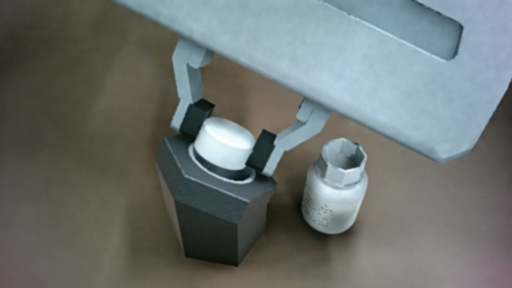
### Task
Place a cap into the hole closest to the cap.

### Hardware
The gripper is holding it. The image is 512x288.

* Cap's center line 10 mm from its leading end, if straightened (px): (228, 138)
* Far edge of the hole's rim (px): (228, 148)
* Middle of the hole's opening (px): (222, 160)
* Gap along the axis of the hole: 1.0 mm
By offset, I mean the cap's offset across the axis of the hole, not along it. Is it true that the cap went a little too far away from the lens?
Yes
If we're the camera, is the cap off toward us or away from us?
away from us
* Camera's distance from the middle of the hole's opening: 20.8 cm
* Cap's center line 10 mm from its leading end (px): (228, 138)
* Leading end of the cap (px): (220, 154)
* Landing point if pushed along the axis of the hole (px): (219, 155)
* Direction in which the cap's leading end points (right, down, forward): [-0.41, 0.83, 0.37]
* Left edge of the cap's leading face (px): (195, 142)
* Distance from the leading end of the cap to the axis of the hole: 4.9 mm
